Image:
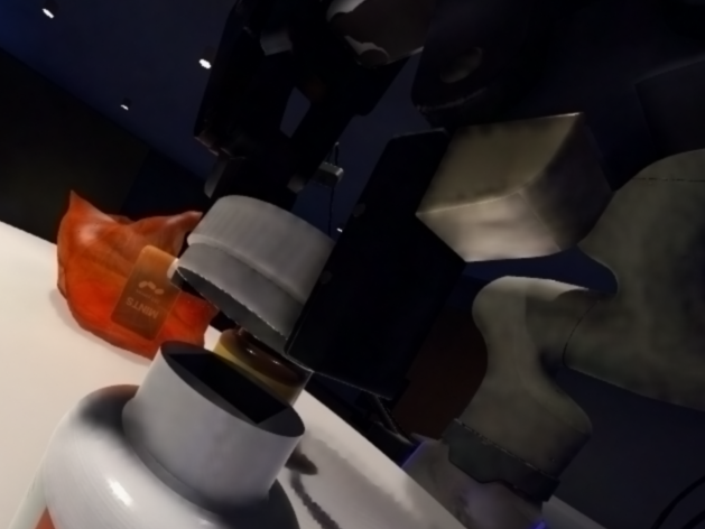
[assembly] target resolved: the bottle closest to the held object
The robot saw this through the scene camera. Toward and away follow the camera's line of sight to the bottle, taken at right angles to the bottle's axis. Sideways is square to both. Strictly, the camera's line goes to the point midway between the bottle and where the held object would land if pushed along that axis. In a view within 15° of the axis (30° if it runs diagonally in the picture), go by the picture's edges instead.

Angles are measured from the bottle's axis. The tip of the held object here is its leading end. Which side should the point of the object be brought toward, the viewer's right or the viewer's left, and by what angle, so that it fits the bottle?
The viewer's right, 9°
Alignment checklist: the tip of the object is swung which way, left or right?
left
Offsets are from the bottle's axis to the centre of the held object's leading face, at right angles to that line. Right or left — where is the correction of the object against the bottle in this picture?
Right
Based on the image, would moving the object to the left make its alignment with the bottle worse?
Yes
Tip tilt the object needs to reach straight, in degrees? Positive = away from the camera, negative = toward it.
+13°
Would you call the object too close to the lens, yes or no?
No
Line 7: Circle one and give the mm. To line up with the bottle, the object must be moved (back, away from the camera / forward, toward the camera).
Forward, toward the camera, 4.3 mm
